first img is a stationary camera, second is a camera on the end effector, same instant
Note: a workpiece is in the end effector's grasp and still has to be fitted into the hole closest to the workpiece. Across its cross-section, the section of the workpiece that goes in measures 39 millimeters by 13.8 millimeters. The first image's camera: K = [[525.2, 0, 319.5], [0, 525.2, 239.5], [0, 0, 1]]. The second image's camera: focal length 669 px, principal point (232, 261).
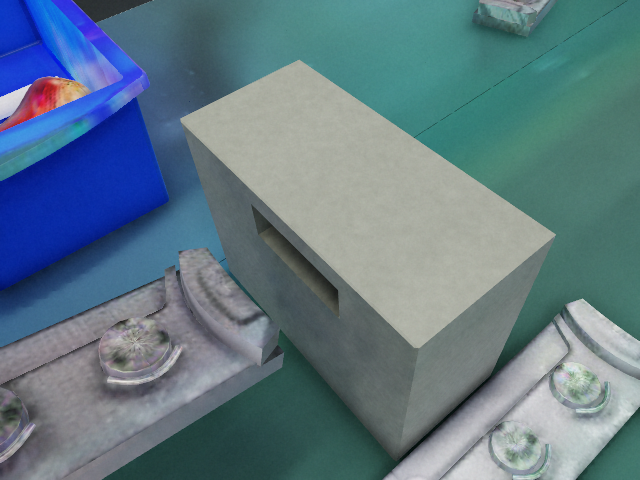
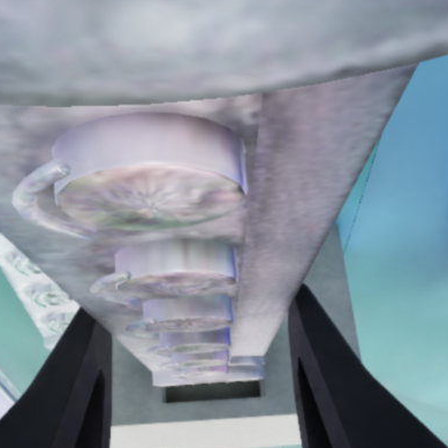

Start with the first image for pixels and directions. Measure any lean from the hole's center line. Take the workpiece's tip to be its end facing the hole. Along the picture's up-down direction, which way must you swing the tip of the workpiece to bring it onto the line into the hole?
Upward

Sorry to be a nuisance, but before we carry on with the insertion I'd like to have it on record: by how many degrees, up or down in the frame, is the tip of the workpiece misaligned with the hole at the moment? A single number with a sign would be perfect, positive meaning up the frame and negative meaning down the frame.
-6°

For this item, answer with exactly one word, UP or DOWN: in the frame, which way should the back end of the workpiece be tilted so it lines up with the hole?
DOWN

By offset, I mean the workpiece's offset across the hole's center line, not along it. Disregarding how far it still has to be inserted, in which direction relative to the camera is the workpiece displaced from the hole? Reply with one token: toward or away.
toward

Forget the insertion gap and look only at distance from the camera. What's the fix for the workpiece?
Move it away from the camera.

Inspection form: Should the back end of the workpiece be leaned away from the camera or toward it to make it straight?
The back end should be leaned 13° away from the camera.

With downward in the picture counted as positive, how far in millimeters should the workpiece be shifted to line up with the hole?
-1.6 mm

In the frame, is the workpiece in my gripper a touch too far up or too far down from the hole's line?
down
